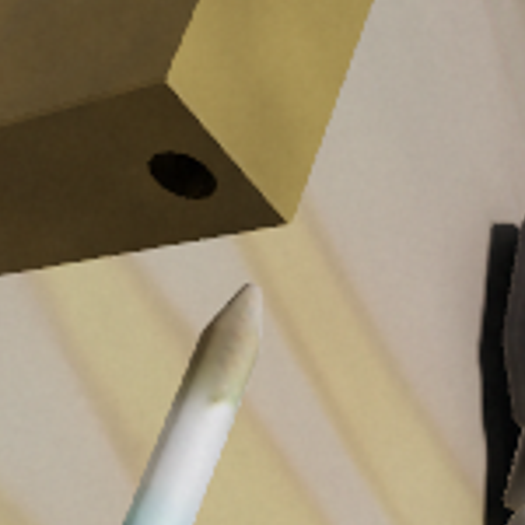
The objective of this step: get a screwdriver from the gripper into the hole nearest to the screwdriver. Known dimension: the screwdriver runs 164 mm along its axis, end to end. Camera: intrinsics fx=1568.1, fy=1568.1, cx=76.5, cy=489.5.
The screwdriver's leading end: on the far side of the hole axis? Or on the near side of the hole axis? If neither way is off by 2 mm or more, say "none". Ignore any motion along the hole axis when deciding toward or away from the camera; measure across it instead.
none
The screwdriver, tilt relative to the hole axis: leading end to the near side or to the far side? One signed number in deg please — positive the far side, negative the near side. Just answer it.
-3
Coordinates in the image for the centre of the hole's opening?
(182, 175)
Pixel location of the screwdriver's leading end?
(253, 286)
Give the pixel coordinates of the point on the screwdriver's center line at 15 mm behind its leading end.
(199, 427)
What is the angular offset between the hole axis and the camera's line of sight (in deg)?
56
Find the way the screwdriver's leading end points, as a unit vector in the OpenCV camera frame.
[0.35, -0.88, 0.33]
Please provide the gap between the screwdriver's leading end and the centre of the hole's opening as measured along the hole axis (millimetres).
8.3
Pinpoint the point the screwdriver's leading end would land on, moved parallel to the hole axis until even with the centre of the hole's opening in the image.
(279, 213)
